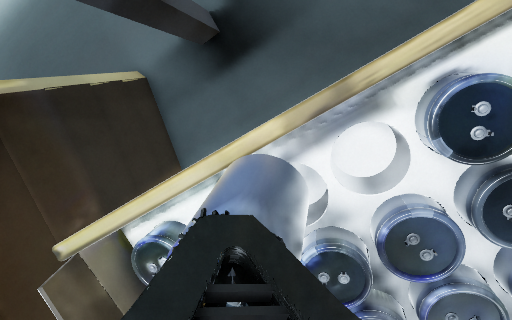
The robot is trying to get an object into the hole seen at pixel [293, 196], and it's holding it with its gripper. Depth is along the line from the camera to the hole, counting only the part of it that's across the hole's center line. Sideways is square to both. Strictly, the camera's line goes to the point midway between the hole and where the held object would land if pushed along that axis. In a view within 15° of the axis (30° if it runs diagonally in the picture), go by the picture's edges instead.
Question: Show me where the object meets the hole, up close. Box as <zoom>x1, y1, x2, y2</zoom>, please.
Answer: <zoom>180, 80, 420, 320</zoom>
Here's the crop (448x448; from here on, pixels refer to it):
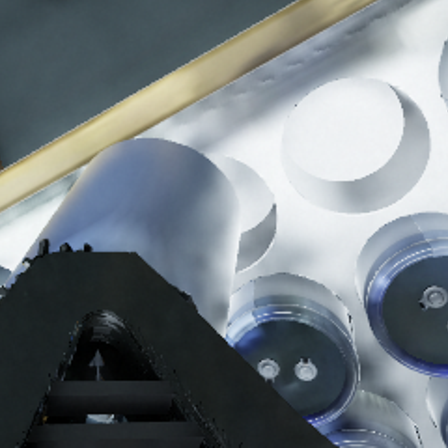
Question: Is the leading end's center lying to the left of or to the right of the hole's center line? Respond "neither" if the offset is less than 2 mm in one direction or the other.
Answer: Left
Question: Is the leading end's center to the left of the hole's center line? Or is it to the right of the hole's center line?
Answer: Left
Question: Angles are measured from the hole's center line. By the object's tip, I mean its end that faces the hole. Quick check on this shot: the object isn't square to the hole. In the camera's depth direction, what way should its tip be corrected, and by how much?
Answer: Away from the camera, 12°
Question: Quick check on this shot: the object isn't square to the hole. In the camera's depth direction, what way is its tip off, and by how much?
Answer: Toward the camera, 12°
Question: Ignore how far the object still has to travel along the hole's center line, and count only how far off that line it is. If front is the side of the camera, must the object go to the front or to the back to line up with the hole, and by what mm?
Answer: To the back, 12.1 mm.
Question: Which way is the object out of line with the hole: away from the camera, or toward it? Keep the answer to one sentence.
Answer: It is out of line toward the camera.
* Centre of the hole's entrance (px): x=210, y=216
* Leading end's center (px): x=157, y=211
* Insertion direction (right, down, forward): [0.23, -0.23, 0.95]
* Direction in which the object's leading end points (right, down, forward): [0.24, -0.44, 0.86]
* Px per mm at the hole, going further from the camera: 3.1
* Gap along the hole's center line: 42.4 mm
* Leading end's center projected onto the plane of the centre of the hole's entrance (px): x=186, y=164
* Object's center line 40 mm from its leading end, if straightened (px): x=105, y=295
